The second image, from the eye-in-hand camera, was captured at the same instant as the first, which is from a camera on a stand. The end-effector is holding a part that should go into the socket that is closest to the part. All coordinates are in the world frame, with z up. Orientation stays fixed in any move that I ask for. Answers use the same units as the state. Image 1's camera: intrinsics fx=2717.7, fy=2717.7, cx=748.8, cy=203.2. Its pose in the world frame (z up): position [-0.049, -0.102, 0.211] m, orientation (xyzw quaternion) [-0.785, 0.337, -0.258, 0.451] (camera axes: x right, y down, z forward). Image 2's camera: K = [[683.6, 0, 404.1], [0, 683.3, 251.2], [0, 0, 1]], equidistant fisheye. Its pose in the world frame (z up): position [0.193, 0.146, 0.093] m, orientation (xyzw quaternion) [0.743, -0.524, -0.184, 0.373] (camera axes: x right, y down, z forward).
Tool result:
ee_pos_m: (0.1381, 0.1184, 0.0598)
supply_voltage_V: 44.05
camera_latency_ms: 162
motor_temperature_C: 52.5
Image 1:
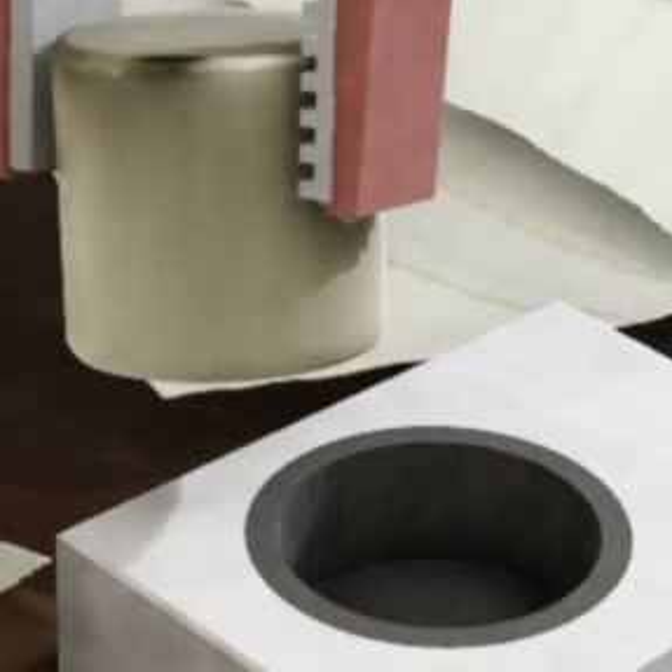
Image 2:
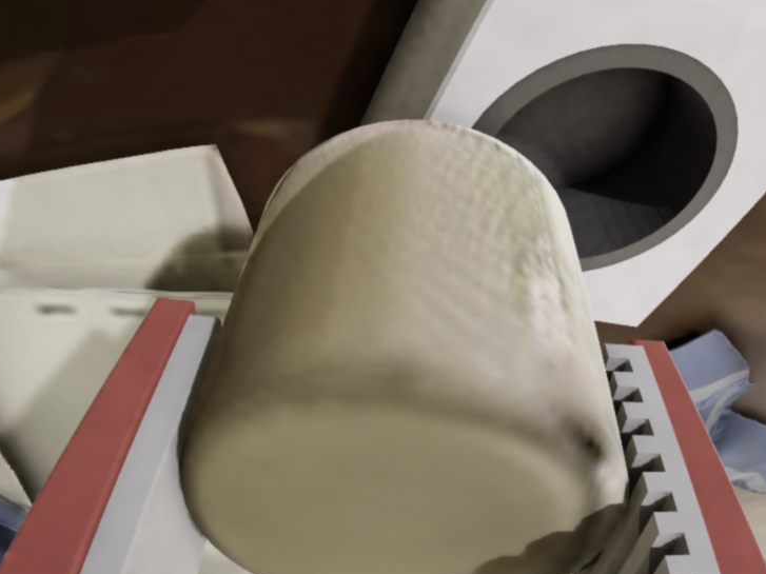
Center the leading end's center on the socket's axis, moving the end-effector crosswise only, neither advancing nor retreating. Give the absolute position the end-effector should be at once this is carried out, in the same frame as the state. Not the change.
(0.1459, 0.0890, 0.0598)
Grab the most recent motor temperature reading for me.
52.5 C
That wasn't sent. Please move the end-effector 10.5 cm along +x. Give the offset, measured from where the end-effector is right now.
(0.1050, 0.0000, 0.0000)
